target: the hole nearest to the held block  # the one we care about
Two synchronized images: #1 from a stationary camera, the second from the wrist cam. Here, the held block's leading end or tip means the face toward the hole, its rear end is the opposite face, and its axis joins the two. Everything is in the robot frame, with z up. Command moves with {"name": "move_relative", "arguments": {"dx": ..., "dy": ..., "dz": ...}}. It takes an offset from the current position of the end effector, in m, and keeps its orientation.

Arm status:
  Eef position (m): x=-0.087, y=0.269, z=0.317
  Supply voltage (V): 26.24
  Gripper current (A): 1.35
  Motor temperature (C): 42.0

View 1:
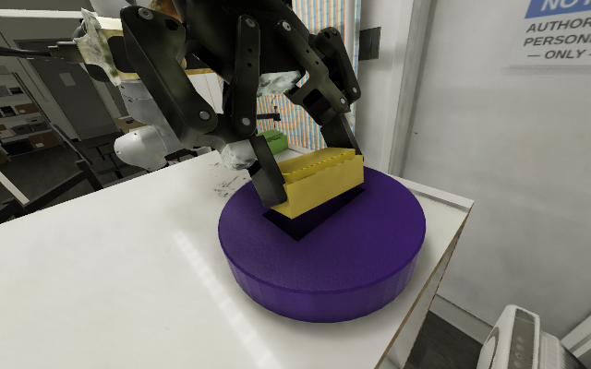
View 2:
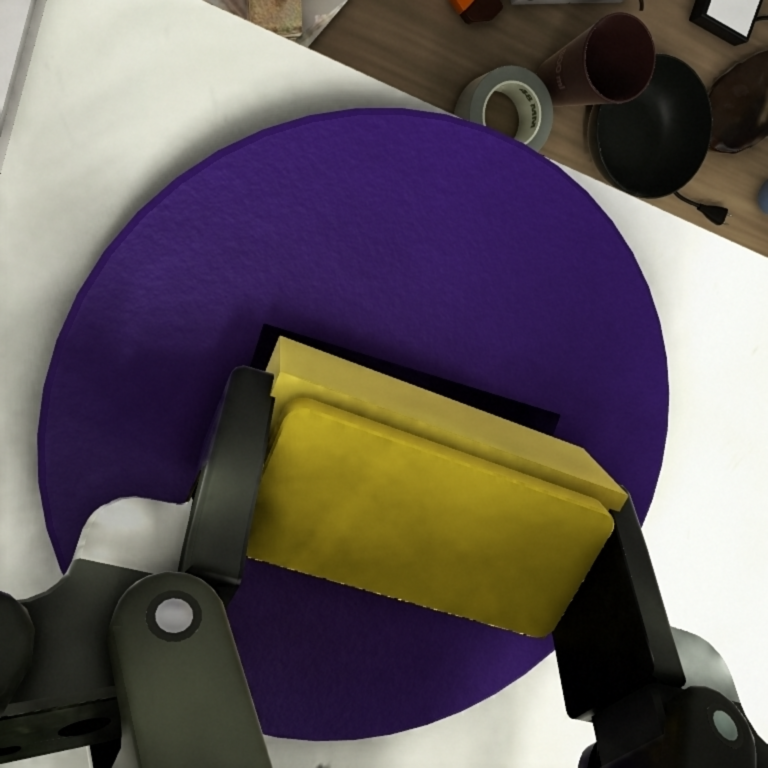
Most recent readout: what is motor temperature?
42.0 C

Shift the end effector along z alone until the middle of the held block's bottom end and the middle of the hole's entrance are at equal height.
{"name": "move_relative", "arguments": {"dx": 0.000, "dy": 0.000, "dz": -0.007}}
